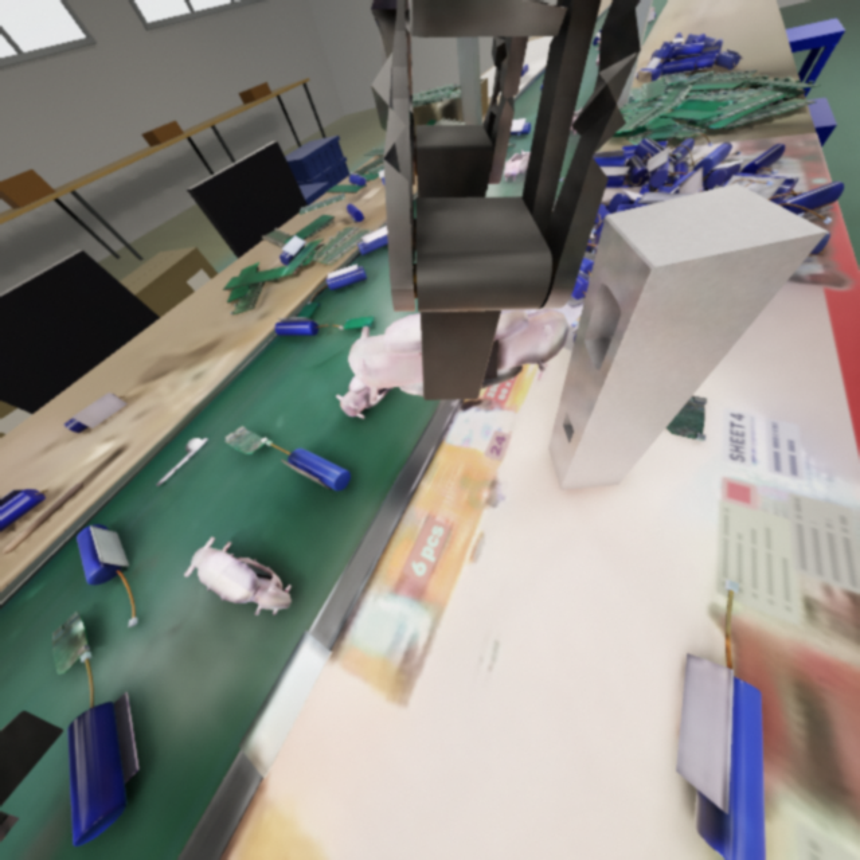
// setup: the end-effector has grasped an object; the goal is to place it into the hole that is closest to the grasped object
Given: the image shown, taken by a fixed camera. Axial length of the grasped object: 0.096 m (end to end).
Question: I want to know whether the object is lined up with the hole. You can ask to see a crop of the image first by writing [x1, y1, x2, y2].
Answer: [220, 120, 630, 530]
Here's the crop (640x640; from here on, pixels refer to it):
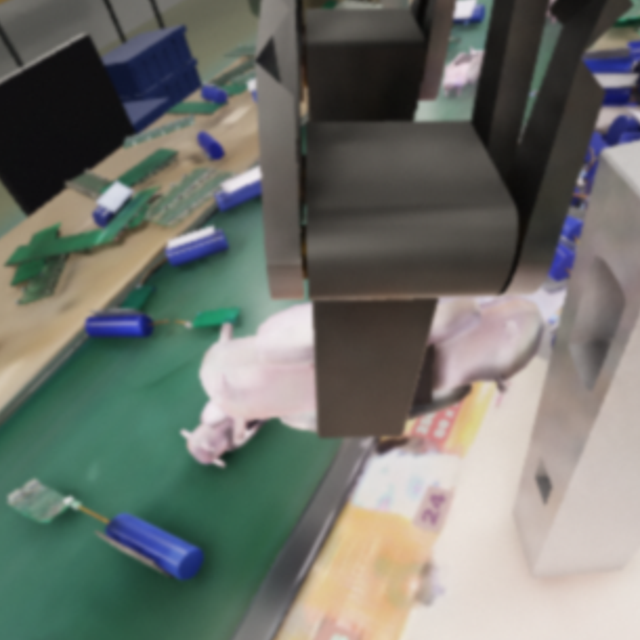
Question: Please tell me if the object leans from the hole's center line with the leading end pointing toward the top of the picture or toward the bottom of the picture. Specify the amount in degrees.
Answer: Down, 1°
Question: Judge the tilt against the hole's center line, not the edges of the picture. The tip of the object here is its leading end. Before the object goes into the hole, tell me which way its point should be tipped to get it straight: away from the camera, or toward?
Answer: Toward
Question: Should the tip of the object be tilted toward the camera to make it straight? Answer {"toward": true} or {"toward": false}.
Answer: {"toward": true}
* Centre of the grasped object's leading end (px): (540, 335)
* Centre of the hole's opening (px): (593, 327)
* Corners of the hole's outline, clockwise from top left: (595, 247), (629, 296), (590, 398), (566, 349)
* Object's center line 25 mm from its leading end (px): (447, 349)
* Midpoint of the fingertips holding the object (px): (355, 367)
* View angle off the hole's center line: 68°
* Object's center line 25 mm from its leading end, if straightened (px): (447, 352)
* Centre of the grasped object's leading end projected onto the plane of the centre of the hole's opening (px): (590, 326)
